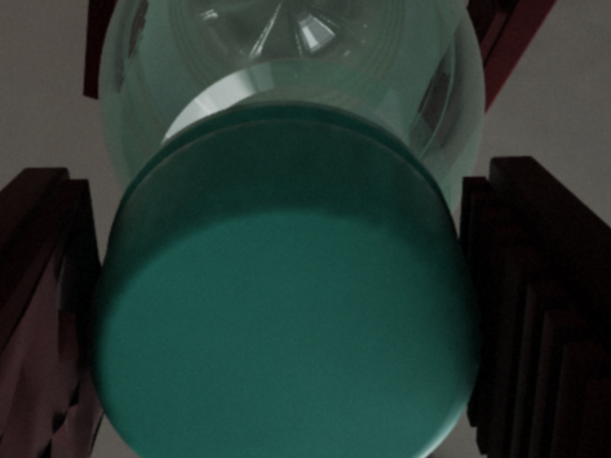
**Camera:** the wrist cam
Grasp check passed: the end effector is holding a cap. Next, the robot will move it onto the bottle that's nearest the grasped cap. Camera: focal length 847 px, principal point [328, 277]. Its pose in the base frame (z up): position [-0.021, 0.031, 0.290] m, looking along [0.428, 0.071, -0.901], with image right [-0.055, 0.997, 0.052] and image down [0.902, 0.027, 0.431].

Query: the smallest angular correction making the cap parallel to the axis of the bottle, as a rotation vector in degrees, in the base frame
[1, -5, 0]
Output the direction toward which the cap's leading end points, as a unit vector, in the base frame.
[-0.10, -0.01, -1.00]
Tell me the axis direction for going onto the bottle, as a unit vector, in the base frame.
[0.00, 0.00, -1.00]
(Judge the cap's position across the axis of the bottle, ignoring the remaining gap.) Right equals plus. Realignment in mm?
1.8 mm
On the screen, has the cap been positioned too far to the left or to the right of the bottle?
It has been positioned too far to the left.
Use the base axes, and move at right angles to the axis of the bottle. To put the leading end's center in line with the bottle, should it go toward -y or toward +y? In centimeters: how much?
+y, 0.18 cm
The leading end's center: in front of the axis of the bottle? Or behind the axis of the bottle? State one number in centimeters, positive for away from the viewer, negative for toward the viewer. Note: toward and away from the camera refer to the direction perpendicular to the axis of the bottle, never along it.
0.03
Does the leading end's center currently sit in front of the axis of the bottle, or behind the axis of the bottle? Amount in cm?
Behind, 0.03 cm
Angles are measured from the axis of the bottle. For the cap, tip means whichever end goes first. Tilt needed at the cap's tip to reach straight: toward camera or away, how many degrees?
Away, 5.5°
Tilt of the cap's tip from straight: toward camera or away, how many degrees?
Toward, 5.5°
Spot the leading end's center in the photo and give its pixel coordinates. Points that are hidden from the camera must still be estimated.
[285, 264]
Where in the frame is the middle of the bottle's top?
[300, 214]
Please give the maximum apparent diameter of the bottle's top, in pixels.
305 px
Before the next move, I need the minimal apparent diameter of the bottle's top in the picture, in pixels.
283 px
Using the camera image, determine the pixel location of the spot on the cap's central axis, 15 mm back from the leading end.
[287, 356]
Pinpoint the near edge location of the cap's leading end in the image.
[277, 100]
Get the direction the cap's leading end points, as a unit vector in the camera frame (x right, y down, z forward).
[-0.06, -0.52, 0.86]
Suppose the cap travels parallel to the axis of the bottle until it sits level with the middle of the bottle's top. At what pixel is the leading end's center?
[284, 217]
